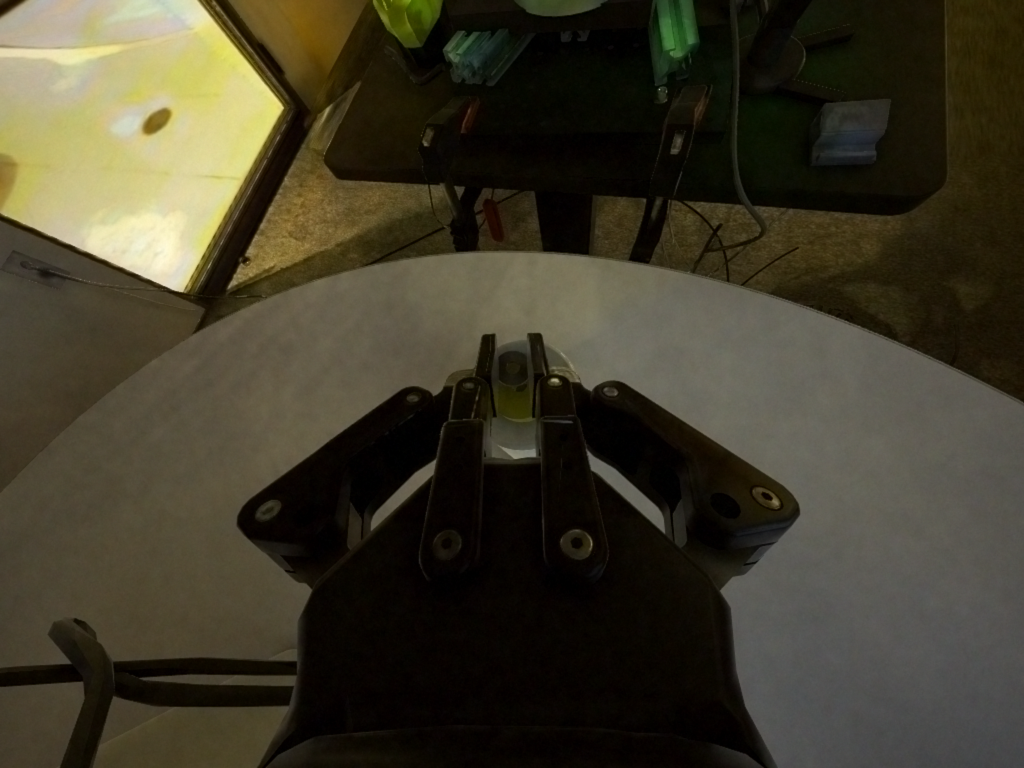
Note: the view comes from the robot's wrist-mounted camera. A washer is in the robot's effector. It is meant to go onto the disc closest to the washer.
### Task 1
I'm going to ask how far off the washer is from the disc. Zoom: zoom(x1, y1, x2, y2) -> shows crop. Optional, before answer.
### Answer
zoom(430, 280, 590, 440)
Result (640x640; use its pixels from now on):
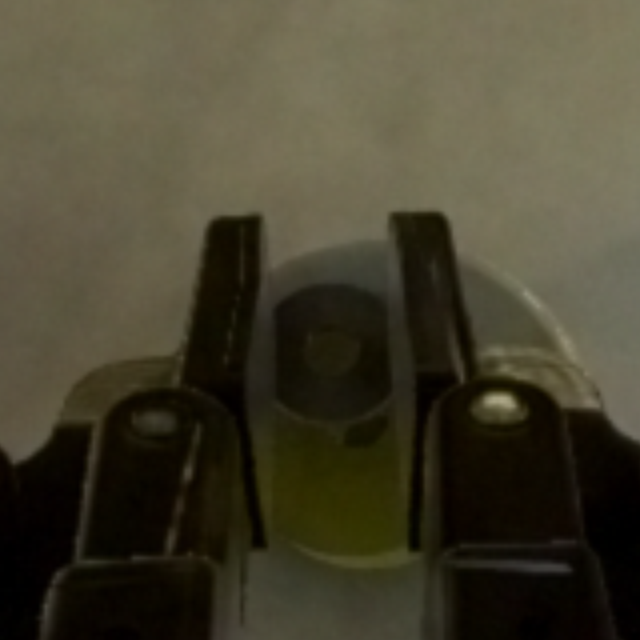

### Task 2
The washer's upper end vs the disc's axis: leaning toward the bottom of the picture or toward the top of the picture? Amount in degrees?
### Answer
up, 5 degrees

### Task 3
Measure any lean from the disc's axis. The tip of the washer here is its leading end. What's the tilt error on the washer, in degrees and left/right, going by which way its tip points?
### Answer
10° left

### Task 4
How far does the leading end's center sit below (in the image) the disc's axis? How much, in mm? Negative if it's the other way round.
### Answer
-6.3

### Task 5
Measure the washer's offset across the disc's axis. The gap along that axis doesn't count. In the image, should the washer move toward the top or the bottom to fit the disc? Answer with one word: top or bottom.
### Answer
bottom

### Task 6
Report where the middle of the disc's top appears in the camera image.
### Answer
[357, 418]

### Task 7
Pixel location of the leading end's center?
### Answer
[331, 357]

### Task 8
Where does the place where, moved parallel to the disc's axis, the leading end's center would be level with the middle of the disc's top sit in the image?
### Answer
[342, 373]

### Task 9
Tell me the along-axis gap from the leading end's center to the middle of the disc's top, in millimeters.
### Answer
7.2 mm

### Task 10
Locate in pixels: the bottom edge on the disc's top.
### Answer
[358, 557]

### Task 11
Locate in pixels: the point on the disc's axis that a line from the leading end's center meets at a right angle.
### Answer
[347, 404]

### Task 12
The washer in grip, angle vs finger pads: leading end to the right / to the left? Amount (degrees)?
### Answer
Unclear from this view: somewhere between 21 degrees left and 38 degrees right. A closer look or another angle would help.

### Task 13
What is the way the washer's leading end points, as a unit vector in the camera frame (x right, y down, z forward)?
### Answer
[0.02, 0.34, 0.94]

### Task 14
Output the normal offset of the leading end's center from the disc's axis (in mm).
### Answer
6.6 mm
